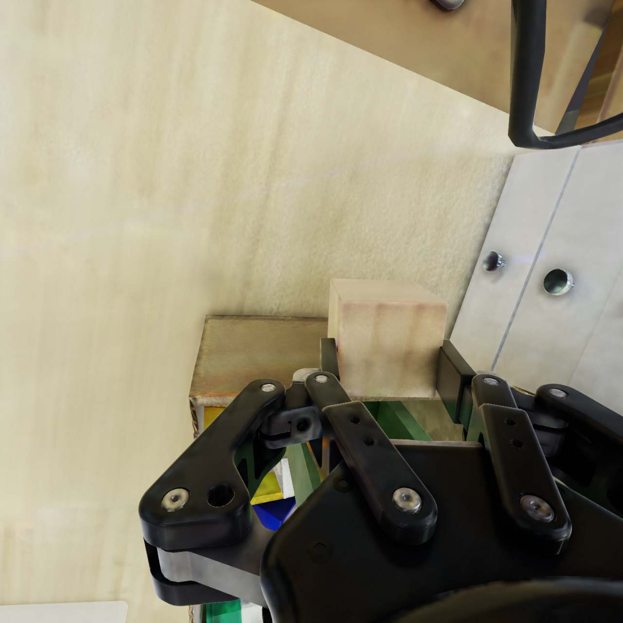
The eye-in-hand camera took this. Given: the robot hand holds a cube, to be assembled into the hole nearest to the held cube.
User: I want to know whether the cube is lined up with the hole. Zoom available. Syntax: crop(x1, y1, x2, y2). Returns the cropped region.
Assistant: crop(250, 230, 540, 520)
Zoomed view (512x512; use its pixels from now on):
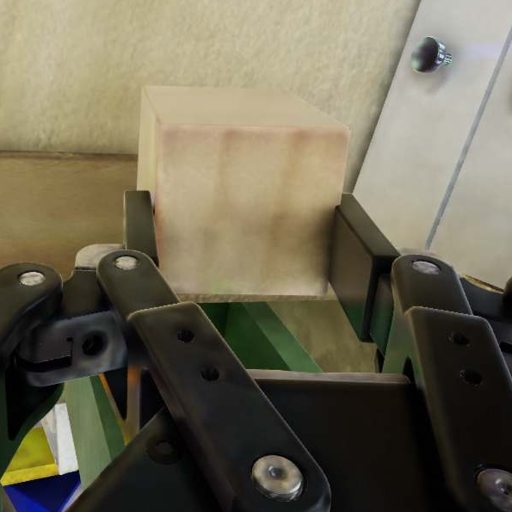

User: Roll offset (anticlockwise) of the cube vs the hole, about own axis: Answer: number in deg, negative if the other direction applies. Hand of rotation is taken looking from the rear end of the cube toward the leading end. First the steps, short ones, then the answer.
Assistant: Across its leading end, its midline runs from (141, 250) to (296, 253)
Matched to the hole, that would run from (143, 257) to (291, 247)
So it's rolled about 10° clockwise
Answer: -10

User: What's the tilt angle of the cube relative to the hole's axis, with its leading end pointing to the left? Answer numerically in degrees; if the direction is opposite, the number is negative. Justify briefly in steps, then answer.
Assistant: Leading end at (219, 252)
30 mm back along its center line: (227, 158)
If it were straight, that would be at (233, 159)
The difference has a component of 6.0 px to the left
At about 3.51 px/mm, that's 6.0 / 3.51 = 1.7 mm
Its rear end leans asin(1.7 / 30) = 3° that way, so its leading end points to the right
Answer: -3

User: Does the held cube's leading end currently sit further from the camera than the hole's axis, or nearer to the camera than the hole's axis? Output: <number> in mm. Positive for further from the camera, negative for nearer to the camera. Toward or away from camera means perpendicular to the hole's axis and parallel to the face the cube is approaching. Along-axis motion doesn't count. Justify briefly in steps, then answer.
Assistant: Leading end at (219, 252), hole at (191, 336)
Gap along the axis ≈ 27.7 mm
Pushed straight in, it lands at (206, 331)
Its miss has a component of 8.1 px further from the camera
Scale that way ≈ 1.78 px/mm
Offset = 8.1 / 1.78 = 4.6 mm
Answer: 4.6

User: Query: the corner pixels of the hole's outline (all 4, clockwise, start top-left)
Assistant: (98, 293), (231, 289), (304, 388), (136, 400)

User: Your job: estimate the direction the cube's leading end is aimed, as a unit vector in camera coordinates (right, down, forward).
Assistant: [-0.03, 0.96, 0.27]

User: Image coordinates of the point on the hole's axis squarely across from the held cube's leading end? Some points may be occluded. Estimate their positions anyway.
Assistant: (203, 256)
